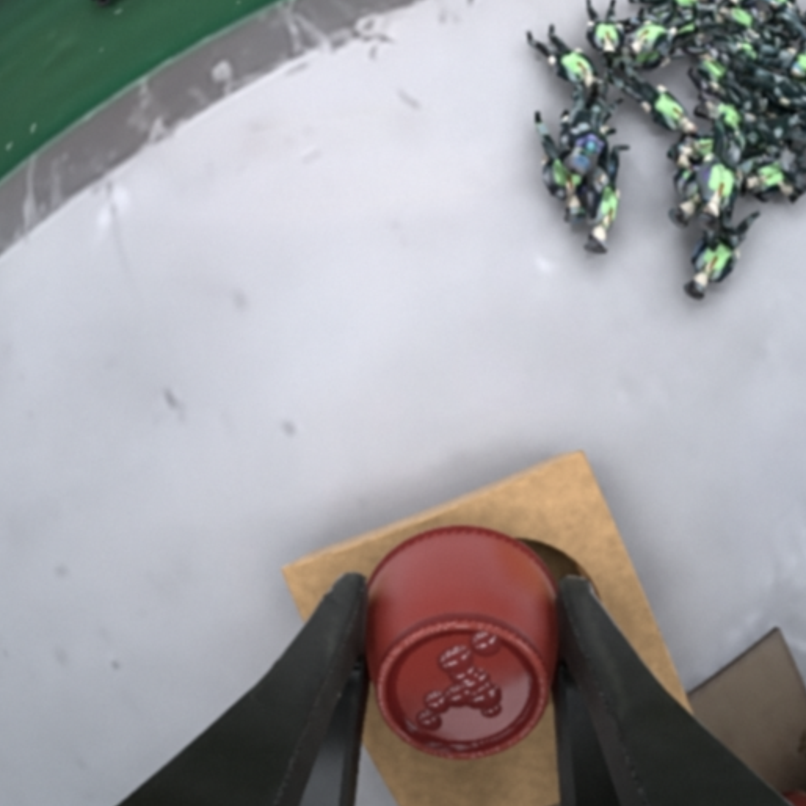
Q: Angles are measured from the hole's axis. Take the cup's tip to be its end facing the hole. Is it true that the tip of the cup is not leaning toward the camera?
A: No

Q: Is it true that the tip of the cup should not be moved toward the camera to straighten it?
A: Yes

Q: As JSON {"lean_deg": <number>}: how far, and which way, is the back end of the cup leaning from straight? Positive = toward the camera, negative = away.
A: {"lean_deg": -6}

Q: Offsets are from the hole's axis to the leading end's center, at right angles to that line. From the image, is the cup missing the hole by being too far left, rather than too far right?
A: Yes

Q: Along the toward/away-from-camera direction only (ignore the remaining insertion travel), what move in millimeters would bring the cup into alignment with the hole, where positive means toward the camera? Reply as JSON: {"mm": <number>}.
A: {"mm": -6}
